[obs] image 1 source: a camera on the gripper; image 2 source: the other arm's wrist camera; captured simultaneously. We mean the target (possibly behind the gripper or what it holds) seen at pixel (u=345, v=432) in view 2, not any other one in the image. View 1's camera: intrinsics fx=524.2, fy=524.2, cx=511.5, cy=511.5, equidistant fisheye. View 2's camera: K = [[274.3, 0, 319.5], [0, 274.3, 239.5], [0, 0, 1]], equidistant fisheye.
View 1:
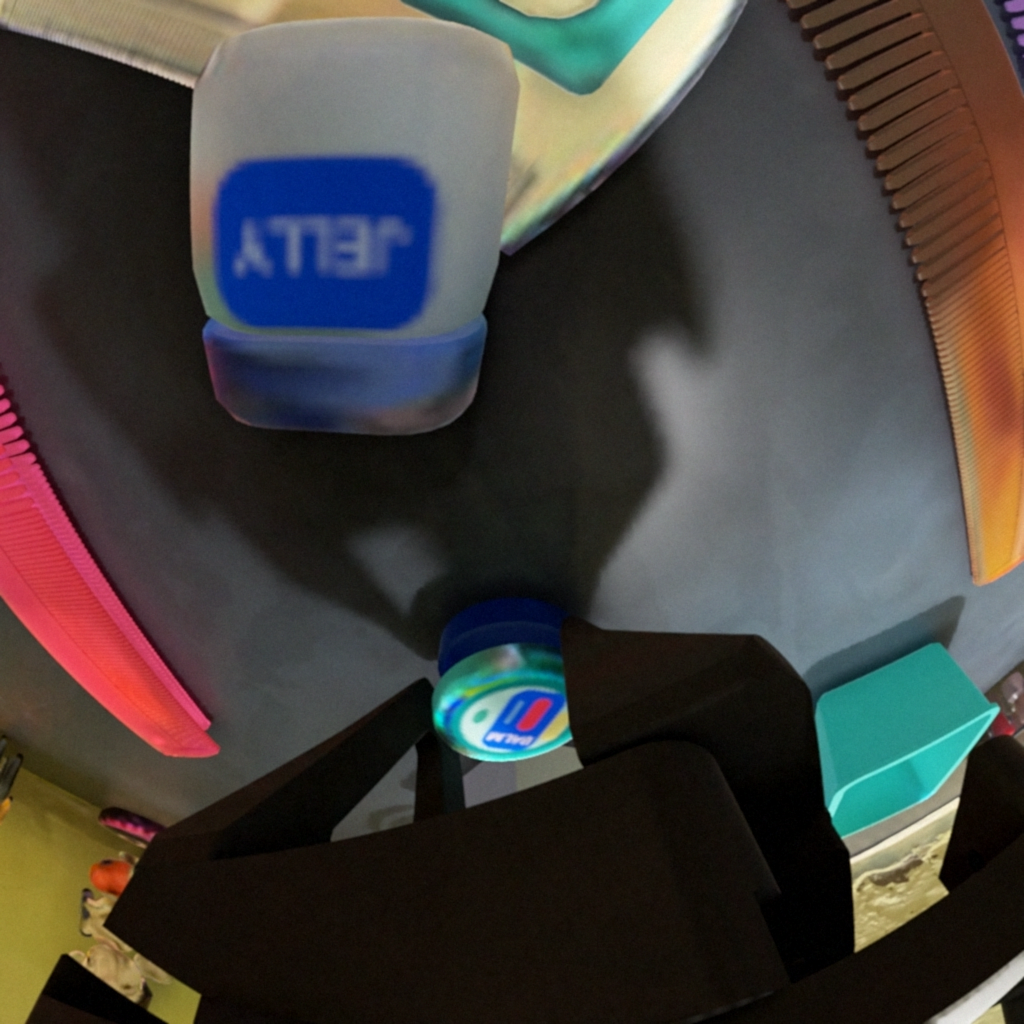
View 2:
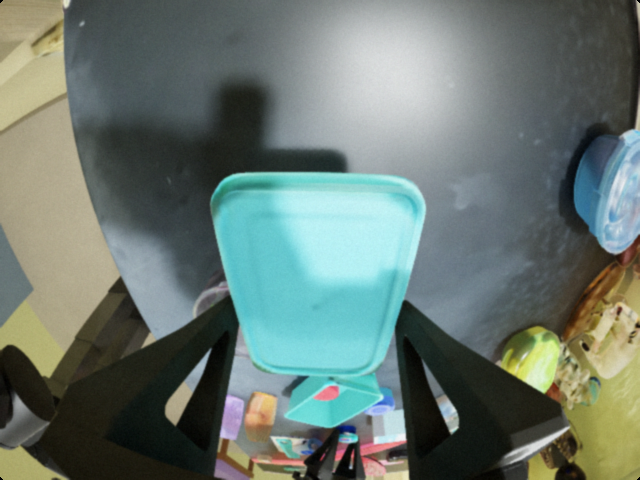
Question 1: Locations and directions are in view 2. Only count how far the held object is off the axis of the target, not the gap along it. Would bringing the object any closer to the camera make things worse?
Yes
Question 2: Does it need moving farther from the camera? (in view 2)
Yes.
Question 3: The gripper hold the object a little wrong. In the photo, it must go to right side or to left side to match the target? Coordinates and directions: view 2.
Left side
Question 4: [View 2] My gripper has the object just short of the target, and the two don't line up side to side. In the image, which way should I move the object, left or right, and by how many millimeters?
Left, 1.5 mm
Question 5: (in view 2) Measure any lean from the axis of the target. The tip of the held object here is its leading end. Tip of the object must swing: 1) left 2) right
1
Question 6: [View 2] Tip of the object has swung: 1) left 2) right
2
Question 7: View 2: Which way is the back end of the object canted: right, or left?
It's canted left.
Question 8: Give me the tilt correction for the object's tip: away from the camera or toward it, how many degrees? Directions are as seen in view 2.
Toward the camera, 3°
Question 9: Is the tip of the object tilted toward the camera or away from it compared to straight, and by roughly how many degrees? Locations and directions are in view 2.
Away from the camera, 3°
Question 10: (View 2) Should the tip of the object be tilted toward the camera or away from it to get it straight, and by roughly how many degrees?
Toward the camera, 3°
